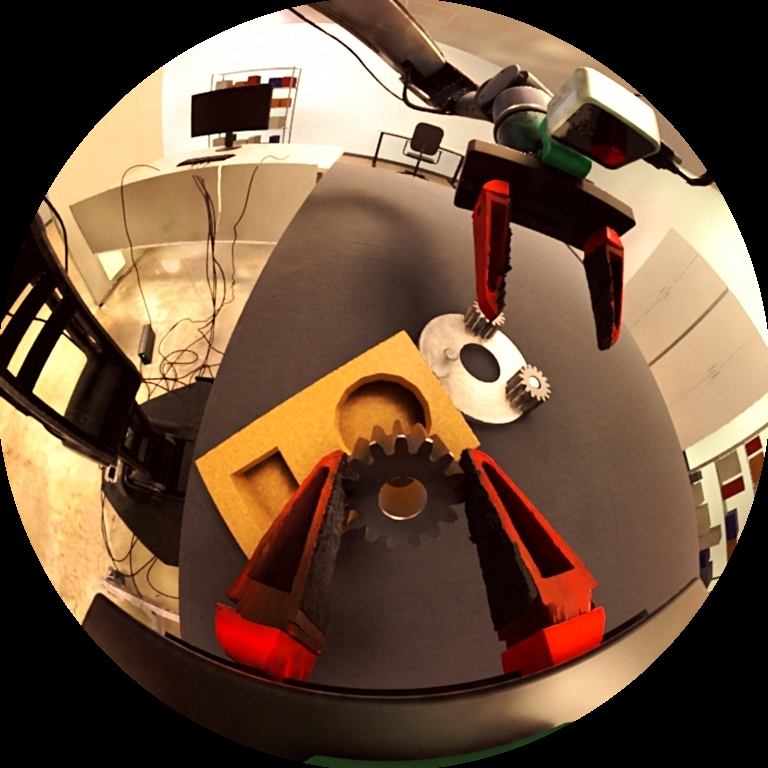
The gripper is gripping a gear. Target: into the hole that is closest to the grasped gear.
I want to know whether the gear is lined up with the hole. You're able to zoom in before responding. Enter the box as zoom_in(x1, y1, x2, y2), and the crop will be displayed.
zoom_in(210, 280, 560, 630)
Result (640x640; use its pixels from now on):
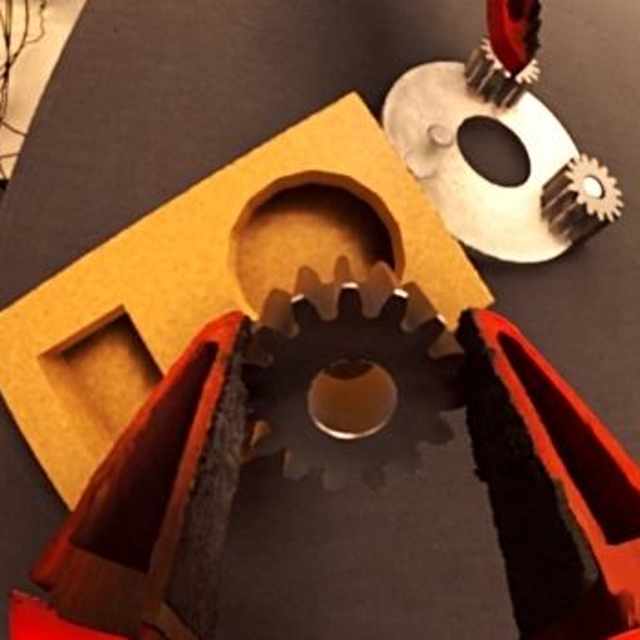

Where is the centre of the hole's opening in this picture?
[316, 257]

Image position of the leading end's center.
[345, 348]

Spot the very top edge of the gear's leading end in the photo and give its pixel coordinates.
[346, 255]

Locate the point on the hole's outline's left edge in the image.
[226, 256]

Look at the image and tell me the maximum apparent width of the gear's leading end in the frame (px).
189

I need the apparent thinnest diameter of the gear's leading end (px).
172

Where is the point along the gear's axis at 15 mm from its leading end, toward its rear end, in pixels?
[349, 376]

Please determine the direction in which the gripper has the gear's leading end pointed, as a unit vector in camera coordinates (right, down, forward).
[0.01, -0.06, 1.00]

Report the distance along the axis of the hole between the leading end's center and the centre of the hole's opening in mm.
Unclear from nearly end-on: about 6 to 19 mm. A look from the side would help.

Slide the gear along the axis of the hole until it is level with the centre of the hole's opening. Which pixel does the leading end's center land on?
[343, 344]

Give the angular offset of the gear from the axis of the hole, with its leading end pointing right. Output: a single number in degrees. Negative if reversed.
2

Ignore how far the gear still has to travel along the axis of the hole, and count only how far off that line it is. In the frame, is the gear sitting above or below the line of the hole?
Below

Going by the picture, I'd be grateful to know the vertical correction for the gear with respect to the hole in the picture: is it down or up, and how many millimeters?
Up, 21.0 mm

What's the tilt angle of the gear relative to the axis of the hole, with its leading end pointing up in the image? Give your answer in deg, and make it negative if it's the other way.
15
